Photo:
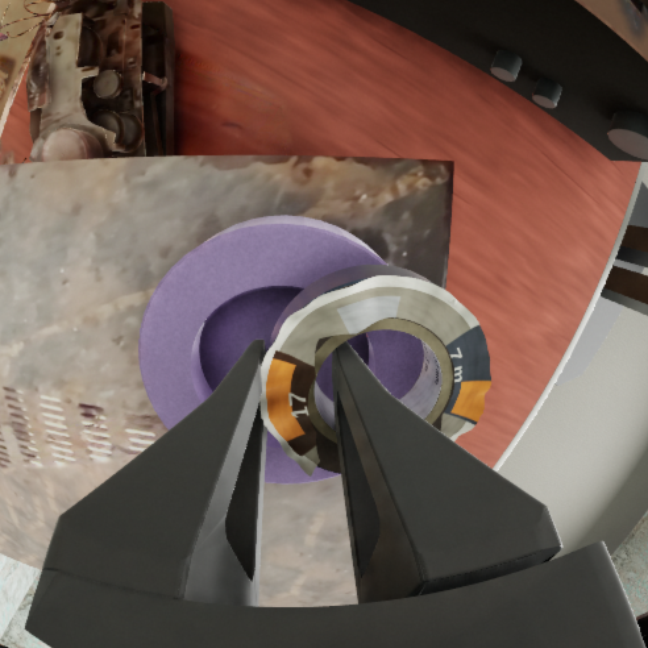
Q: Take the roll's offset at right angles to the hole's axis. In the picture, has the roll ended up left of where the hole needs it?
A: No

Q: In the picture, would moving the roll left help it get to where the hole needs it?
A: Yes

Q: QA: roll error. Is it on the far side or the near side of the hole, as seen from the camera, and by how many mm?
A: Near side, 7 mm

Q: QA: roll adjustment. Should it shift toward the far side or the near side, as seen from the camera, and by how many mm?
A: Far side, 7 mm

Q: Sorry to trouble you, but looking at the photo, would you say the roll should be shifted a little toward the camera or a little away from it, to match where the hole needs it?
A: away
